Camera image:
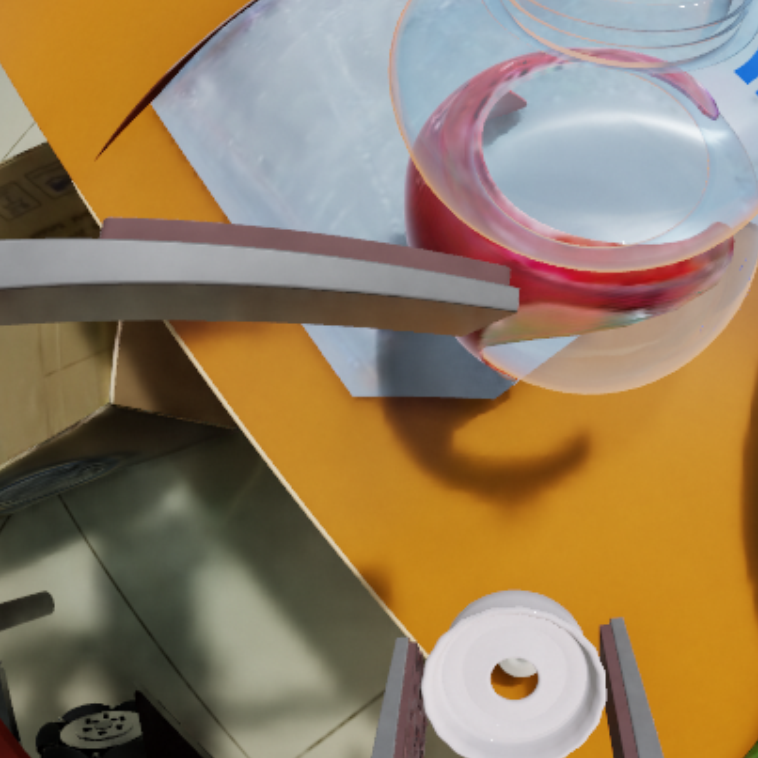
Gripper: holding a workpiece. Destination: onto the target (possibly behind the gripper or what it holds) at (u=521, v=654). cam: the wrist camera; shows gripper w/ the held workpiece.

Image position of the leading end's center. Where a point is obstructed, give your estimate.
(514, 658)

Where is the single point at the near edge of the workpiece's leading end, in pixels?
(520, 589)

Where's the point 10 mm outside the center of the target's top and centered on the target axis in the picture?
(520, 663)

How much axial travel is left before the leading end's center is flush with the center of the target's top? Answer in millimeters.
27 mm

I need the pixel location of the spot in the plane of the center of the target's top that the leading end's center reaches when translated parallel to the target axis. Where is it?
(517, 633)

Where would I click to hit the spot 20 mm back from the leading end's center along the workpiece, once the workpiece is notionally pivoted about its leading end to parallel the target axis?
(512, 682)

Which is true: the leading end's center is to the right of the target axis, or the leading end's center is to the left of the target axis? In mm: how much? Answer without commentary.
Left, 2 mm

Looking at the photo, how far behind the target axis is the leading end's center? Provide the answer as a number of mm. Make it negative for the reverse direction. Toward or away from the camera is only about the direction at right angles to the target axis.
-7

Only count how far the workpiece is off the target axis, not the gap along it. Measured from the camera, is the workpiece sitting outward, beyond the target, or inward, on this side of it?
Inward

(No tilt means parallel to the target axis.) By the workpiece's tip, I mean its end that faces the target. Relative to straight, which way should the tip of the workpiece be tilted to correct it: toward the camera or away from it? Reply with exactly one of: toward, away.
away

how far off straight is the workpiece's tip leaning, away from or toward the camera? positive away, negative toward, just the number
-6°

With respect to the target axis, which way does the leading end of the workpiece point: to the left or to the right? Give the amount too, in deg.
Left, 2 degrees

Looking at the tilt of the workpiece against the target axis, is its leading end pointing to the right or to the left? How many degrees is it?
Left, 2 degrees
